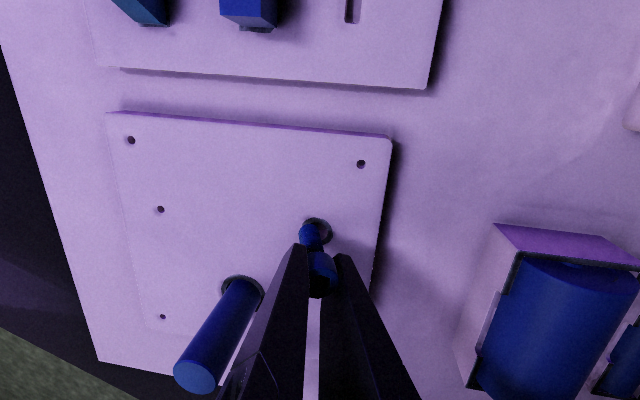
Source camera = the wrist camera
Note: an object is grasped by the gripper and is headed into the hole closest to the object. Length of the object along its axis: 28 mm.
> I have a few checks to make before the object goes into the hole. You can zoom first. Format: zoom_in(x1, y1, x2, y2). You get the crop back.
zoom_in(260, 190, 360, 290)
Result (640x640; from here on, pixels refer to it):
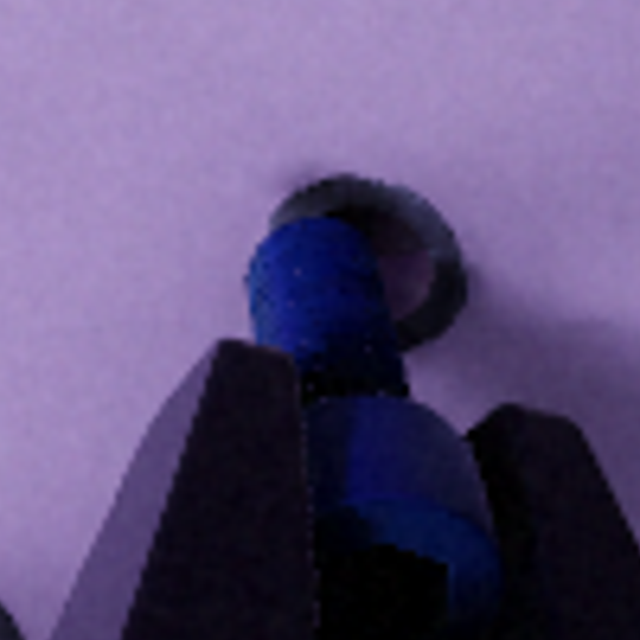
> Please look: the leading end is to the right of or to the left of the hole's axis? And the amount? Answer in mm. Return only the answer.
3.0 mm left
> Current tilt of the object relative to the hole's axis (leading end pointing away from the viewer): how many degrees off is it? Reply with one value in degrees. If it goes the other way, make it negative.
-1
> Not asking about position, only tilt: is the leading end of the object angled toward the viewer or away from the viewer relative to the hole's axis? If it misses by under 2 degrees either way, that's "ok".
ok
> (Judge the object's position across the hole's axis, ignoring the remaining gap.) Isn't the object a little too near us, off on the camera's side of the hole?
Yes
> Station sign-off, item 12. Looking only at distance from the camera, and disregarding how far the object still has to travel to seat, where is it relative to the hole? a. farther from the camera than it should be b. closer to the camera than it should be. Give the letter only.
b
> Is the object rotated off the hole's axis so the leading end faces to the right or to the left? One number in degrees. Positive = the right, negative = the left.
-18
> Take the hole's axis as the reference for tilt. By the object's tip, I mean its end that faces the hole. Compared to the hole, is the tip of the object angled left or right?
Left.
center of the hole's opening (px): [362, 269]
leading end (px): [311, 267]
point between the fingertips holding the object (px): [332, 410]
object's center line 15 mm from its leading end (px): [342, 424]
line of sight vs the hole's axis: 29 degrees
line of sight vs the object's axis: 35 degrees
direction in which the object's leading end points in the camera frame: [-0.15, -0.46, 0.88]
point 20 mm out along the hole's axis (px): [301, 446]
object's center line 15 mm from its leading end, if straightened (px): [258, 398]
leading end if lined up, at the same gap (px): [353, 294]
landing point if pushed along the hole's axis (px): [320, 243]
